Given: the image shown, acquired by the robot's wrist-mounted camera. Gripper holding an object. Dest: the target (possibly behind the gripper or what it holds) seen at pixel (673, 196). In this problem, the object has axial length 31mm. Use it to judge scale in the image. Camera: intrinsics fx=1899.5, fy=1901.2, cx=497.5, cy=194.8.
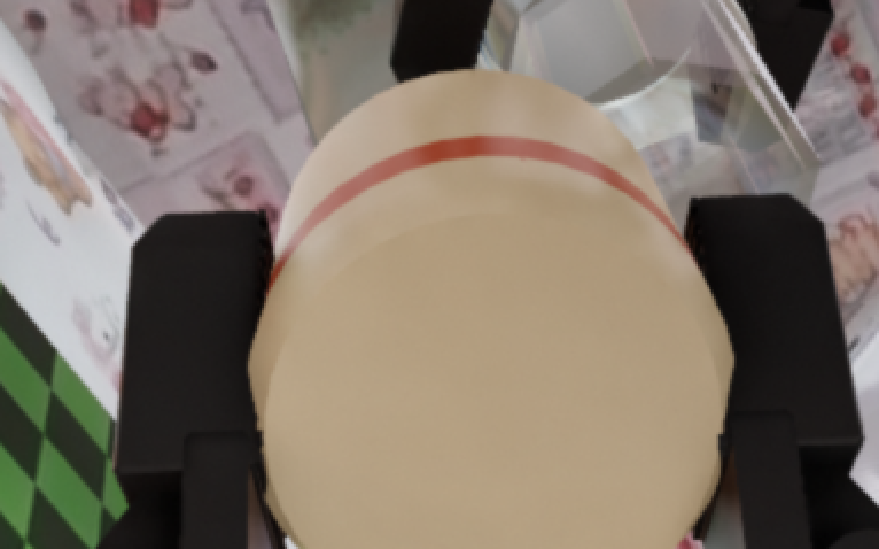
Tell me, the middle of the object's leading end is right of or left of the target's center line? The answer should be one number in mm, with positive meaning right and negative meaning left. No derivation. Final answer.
-16.6

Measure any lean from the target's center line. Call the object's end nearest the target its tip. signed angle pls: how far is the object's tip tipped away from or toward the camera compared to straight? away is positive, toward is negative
+6°

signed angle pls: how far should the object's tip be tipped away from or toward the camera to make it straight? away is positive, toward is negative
-6°
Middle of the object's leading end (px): x=473, y=259
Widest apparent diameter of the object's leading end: 391 px
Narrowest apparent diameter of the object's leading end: 367 px
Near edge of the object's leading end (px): x=421, y=75
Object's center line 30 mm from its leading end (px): x=493, y=422
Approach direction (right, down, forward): [-0.07, -0.40, 0.91]
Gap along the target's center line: 10.6 mm
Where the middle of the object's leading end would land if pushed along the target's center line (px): x=466, y=203
